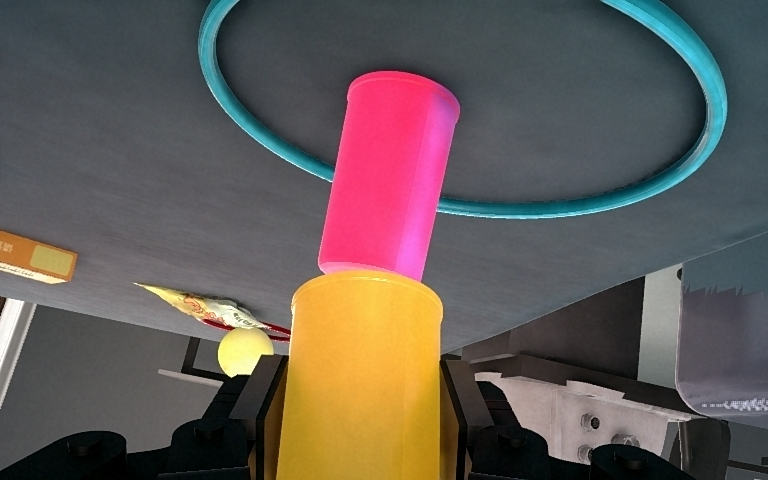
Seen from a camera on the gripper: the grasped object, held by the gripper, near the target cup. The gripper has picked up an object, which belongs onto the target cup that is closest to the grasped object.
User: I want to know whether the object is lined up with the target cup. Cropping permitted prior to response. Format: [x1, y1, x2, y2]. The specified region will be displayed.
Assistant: [200, 50, 630, 480]
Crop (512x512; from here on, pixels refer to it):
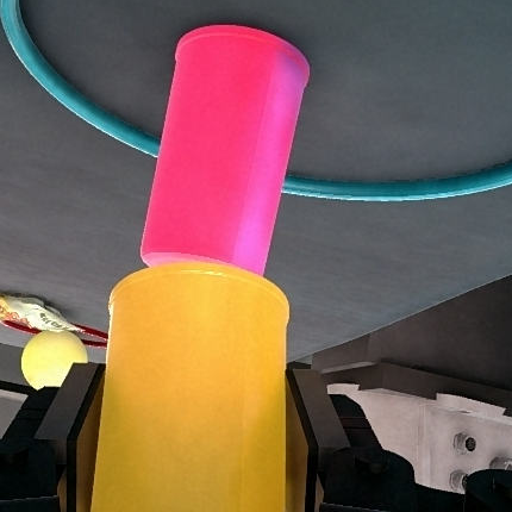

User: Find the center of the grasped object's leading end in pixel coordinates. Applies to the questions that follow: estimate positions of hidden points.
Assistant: (199, 307)

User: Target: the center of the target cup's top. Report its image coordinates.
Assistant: (199, 273)

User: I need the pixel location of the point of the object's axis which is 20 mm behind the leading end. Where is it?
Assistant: (194, 399)

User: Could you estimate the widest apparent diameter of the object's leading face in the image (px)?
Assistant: 179 px

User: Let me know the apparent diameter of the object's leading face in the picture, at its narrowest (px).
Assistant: 83 px

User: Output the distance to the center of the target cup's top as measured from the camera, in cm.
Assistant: 17.5 cm

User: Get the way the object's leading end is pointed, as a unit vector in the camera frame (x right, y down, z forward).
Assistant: [0.04, -0.83, 0.55]

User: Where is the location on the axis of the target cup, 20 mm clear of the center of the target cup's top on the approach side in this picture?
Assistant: (182, 360)

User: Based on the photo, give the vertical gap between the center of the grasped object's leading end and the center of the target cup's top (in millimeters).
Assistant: 10 mm

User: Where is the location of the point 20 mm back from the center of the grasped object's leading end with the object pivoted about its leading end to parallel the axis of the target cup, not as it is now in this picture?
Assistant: (180, 403)

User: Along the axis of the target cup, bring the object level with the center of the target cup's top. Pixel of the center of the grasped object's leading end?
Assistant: (208, 262)

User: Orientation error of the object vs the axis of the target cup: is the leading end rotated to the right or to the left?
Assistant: left

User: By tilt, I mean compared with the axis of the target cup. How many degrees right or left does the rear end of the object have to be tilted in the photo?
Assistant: 7.2° left.

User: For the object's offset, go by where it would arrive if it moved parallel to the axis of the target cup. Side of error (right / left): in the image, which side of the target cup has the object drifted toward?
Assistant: Right

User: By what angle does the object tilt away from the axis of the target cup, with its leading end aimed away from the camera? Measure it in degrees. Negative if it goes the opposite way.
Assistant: 17.6

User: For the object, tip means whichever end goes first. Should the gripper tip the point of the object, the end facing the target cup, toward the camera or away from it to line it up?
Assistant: Toward the camera

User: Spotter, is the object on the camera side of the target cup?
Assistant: Yes

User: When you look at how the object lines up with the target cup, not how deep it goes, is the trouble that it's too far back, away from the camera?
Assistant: No

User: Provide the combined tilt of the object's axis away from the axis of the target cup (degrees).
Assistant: 19.0°
